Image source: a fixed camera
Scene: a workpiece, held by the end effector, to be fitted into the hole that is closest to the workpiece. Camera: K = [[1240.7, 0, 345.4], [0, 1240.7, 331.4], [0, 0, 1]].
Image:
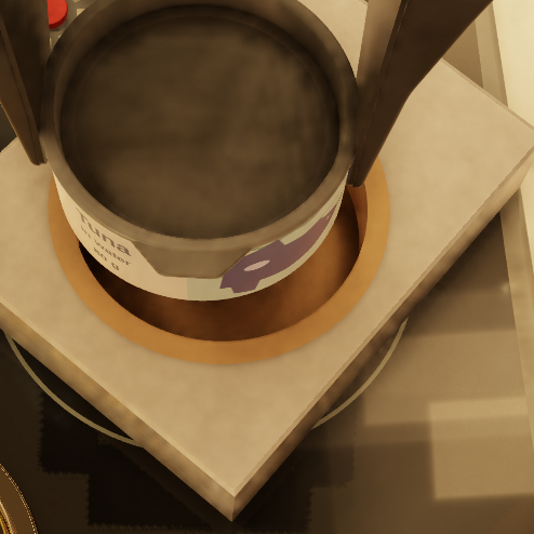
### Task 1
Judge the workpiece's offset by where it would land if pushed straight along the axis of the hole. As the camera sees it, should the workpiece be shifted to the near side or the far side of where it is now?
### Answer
the near side
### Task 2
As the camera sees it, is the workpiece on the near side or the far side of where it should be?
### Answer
the far side
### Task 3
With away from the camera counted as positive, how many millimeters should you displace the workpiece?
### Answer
-4.8 mm
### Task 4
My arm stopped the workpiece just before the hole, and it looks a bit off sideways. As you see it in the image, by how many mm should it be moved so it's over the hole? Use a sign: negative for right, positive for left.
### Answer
-4.5 mm
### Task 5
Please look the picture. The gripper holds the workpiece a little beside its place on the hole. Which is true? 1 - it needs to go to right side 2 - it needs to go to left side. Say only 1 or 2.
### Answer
1
